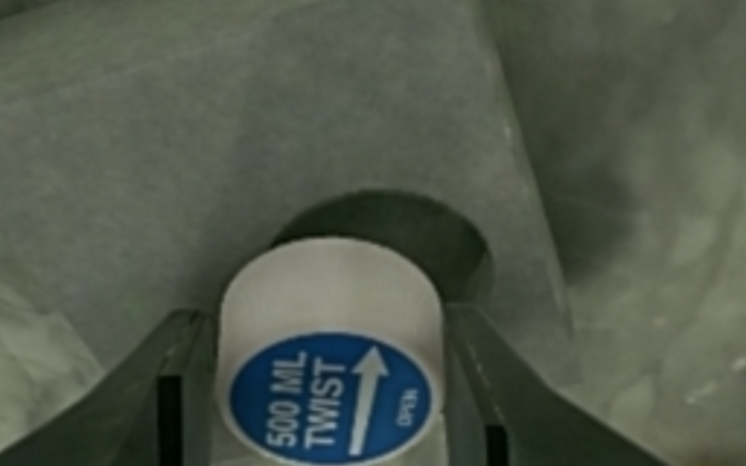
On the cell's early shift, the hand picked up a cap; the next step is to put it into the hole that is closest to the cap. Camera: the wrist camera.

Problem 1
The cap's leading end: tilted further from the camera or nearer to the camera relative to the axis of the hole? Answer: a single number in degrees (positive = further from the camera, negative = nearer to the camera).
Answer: 0
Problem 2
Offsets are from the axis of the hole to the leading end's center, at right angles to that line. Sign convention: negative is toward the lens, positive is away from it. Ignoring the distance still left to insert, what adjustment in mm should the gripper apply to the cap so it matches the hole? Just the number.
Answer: -5
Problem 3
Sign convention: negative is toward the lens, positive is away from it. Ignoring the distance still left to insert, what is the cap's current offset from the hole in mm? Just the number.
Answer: 5
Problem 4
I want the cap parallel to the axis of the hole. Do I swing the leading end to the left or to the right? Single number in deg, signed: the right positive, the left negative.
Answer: 1
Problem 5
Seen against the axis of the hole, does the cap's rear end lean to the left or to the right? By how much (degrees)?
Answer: 1° right
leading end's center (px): (331, 320)
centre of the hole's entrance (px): (378, 279)
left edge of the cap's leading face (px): (221, 320)
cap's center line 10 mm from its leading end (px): (331, 374)
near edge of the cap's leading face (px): (330, 237)
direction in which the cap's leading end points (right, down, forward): [-0.02, -0.68, 0.74]
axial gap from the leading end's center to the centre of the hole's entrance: 3 mm
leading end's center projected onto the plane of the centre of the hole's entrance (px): (332, 306)
